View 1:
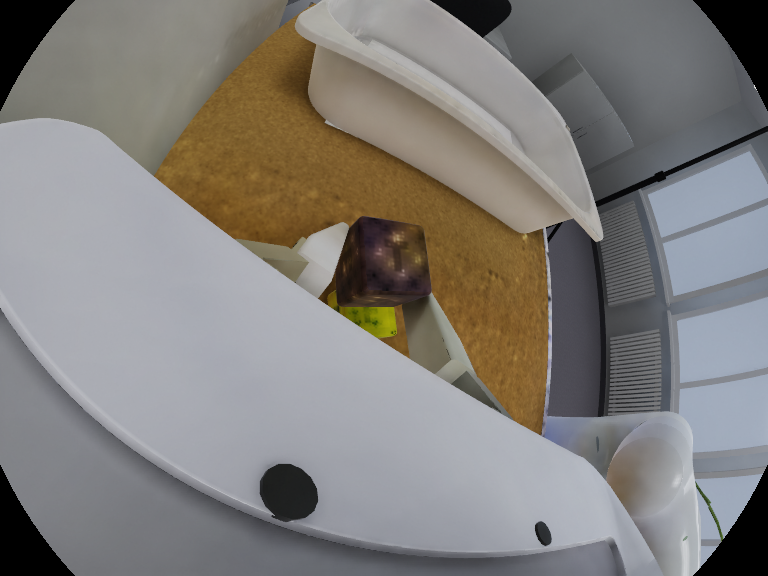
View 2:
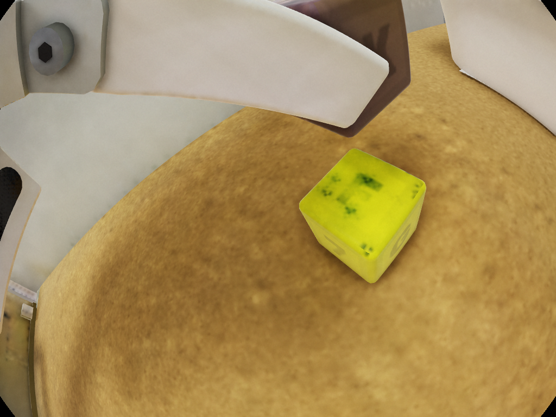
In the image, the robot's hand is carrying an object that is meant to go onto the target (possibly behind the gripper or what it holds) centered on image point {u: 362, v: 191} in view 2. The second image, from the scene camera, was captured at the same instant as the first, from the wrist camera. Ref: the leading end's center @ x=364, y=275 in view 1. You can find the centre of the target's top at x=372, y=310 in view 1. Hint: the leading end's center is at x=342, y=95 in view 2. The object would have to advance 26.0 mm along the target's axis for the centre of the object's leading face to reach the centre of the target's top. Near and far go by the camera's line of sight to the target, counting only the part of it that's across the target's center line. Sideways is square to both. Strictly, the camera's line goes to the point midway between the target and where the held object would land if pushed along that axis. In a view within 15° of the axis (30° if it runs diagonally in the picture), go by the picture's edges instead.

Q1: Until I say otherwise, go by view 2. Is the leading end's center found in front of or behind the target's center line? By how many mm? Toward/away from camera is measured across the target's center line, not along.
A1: Behind, 22 mm
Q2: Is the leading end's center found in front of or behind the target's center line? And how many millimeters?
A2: Behind, 22 mm
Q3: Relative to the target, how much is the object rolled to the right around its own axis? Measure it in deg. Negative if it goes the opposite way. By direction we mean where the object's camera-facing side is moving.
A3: -2
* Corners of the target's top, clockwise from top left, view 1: x=344, y=283, x=391, y=283, x=398, y=334, x=349, y=339
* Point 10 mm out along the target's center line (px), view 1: x=379, y=307
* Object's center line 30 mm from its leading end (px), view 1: x=391, y=259
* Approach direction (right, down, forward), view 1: [-0.48, 0.22, 0.85]
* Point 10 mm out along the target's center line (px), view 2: x=359, y=174
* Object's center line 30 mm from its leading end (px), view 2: x=317, y=13
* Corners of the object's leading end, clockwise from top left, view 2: x=274, y=111, x=335, y=67, x=412, y=85, x=351, y=144
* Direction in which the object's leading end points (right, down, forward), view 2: [0.37, 0.52, 0.77]
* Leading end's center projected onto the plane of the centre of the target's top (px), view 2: x=354, y=148
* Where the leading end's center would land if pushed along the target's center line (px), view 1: x=347, y=286
